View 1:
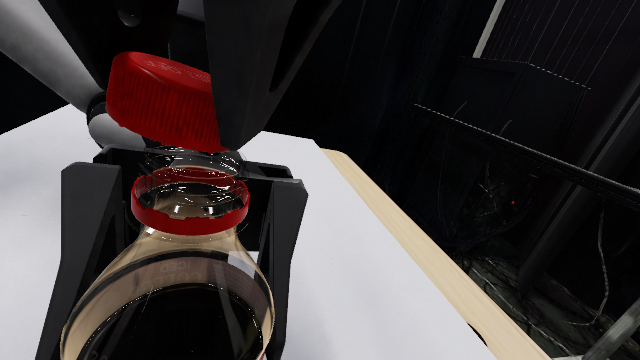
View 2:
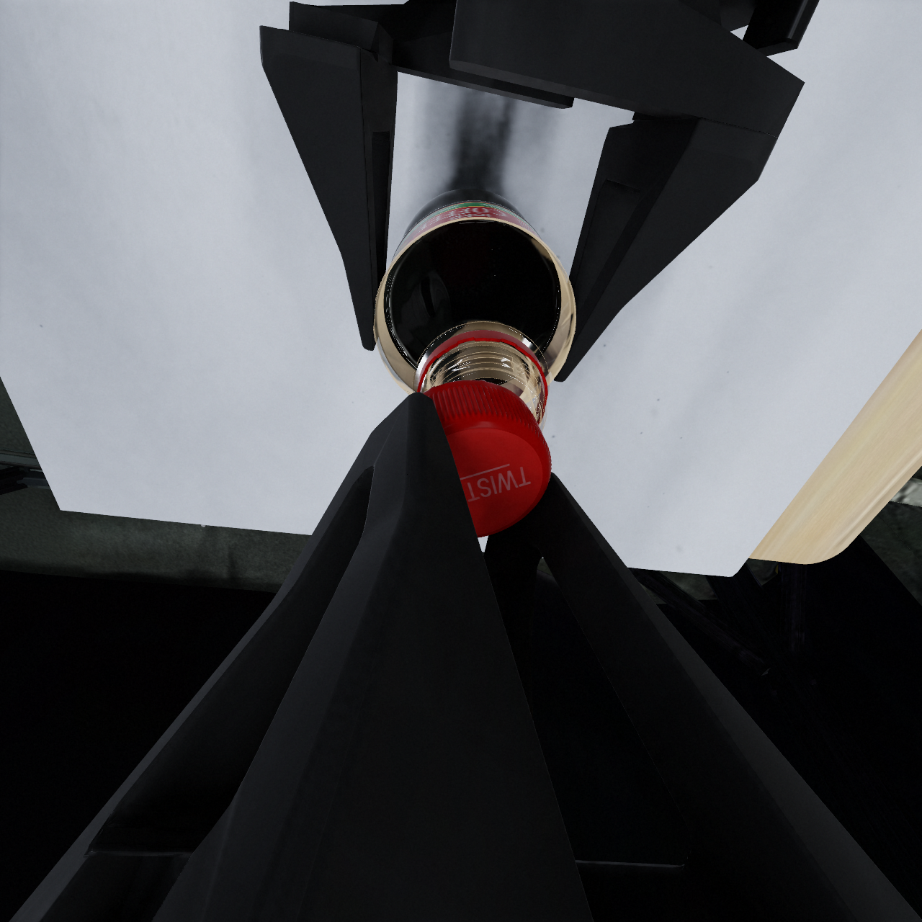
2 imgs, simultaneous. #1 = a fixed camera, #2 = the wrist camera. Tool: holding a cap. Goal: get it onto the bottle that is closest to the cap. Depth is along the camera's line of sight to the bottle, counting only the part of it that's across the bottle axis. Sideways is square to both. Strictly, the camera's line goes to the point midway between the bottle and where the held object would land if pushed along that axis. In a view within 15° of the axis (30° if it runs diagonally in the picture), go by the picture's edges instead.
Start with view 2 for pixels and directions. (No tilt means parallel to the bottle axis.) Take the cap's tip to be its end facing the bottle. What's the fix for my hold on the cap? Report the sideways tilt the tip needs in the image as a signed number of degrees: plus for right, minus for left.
8°
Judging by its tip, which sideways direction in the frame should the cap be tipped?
Right
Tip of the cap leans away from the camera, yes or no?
No
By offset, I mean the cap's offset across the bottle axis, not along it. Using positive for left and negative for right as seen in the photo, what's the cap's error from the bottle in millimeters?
+4.8 mm
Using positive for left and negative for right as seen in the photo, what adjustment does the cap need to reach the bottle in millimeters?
-4.8 mm
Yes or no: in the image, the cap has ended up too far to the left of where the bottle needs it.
Yes
